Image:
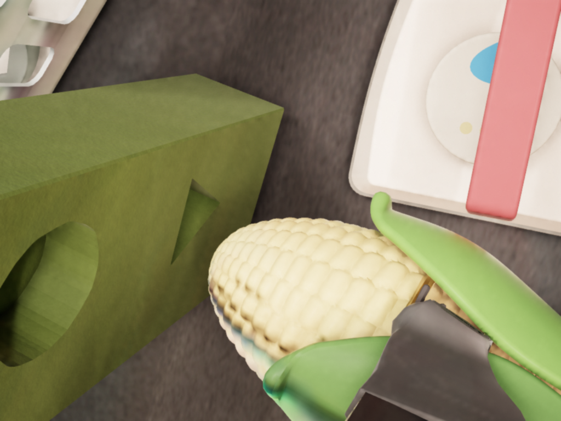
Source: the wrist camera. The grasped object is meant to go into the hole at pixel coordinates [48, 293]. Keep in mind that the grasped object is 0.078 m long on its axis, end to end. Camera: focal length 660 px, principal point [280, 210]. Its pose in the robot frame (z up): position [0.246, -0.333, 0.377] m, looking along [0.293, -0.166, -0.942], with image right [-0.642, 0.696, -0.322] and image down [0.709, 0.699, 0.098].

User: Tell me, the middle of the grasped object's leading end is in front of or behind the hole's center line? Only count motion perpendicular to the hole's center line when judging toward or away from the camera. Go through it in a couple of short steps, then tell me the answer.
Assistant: Leading end at [217, 254], hole at [48, 293]
Gap along the axis ≈ 22.0 mm
Pushed straight in, it lands at [129, 213]
Its miss has a component of 32.3 px away from the viewer
Scale that way ≈ 2.37 px/mm
Offset = 32.3 / 2.37 = 13.6 mm
So: behind
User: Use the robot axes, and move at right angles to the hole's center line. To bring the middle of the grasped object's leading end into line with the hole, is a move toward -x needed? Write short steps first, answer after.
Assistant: Move toward the bottom of the picture ≈ 21.6 mm, along [0.85, 0.34, 0.40]
Move away from the viewer ≈ -13.6 mm, along [0.37, 0.15, -0.92]
x: 21.6 × 0.85 + -13.6 × 0.37 = 13.3 mm
So: no
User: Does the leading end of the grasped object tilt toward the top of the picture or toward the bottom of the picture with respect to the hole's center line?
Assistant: up
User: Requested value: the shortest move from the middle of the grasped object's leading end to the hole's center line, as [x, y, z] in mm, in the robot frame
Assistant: [13.4, 5.4, 21.0]
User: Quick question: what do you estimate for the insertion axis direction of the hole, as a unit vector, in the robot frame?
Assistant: [0.37, -0.93, 0.00]
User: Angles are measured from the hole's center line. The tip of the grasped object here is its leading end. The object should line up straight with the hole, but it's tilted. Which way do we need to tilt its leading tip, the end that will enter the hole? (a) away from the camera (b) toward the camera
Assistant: b
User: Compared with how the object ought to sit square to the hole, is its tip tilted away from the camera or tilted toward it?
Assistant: Away from the camera
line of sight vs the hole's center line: 61°
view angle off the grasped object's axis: 68°
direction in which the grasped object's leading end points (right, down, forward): [-0.85, -0.42, 0.32]
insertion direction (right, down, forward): [-0.88, -0.39, 0.26]
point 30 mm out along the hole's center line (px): [181, 363]
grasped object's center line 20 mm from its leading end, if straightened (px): [303, 294]
